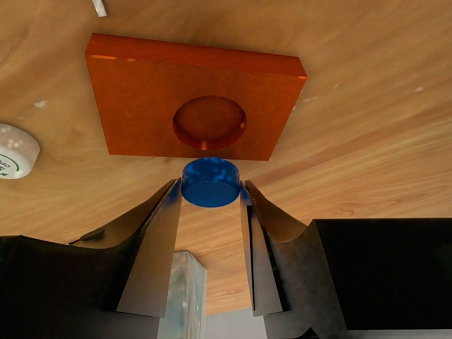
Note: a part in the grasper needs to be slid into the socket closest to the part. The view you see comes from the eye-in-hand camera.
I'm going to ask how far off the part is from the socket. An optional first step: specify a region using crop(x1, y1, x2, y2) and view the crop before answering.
crop(150, 60, 310, 220)
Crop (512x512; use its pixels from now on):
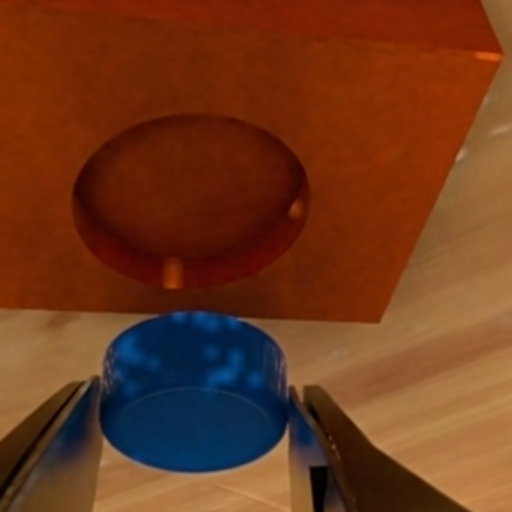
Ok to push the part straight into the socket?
Not yet. Tilt the part's rear end 4° right, pivoting on its leading end. Shift the part 24.0 mm to the near side. Then push it straight in.
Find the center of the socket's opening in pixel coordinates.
[192, 210]
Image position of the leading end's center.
[195, 369]
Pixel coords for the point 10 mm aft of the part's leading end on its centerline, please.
[194, 421]
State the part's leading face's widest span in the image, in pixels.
184 px
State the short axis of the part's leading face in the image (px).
107 px
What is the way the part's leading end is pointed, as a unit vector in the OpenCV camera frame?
[-0.02, -0.80, 0.60]
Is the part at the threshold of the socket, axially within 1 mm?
No
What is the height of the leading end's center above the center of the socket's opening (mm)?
12.5 mm
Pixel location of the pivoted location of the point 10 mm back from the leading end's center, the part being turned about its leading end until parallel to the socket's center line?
[198, 420]
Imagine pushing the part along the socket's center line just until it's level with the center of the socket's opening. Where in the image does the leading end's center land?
[190, 311]
